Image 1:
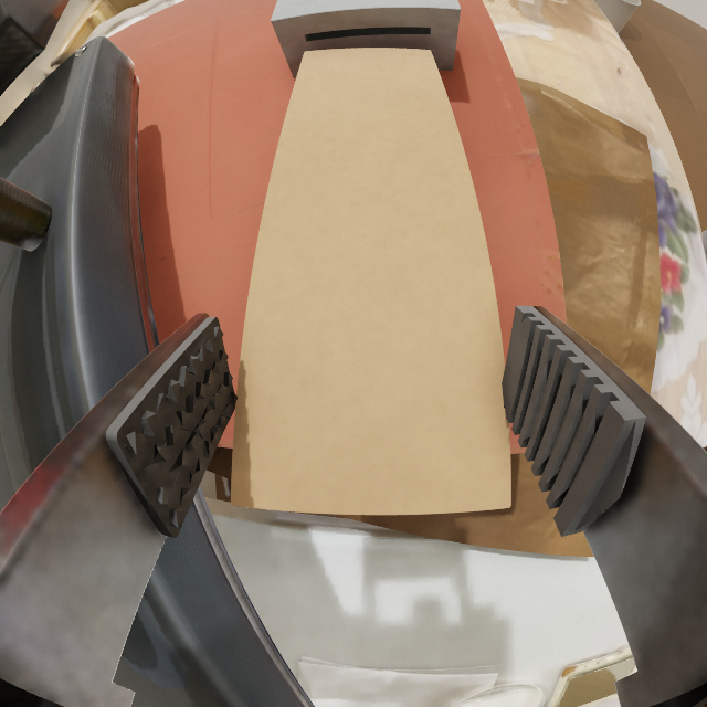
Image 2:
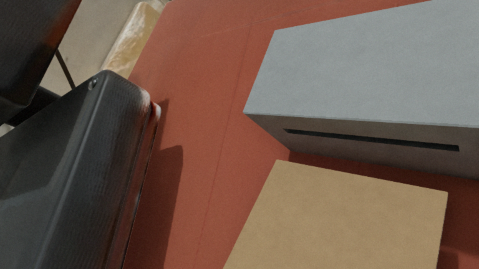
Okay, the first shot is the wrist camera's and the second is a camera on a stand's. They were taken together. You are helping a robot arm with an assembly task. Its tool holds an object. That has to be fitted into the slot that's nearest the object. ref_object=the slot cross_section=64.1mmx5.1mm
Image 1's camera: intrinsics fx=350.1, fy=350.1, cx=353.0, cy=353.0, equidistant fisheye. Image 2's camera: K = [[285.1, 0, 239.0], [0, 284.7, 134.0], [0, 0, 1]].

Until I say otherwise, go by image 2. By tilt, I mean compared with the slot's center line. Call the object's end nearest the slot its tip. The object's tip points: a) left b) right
b

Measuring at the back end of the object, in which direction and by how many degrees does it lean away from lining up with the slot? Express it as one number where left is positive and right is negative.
+3°

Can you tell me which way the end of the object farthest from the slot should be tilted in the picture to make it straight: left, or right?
Right

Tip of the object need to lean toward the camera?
Yes

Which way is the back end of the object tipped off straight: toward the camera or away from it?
The back end is tipped toward the camera.

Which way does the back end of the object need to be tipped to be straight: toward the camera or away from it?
The back end needs to be tipped away from the camera.

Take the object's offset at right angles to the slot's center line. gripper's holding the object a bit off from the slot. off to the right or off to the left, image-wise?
to the right

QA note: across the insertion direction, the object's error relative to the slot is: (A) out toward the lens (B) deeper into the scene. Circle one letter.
B

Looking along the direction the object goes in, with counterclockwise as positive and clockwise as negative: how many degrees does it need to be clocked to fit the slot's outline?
4°

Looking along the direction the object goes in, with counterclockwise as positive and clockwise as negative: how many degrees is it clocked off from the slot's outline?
-4°

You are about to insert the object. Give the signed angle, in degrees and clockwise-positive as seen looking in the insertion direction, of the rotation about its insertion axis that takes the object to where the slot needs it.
-4°
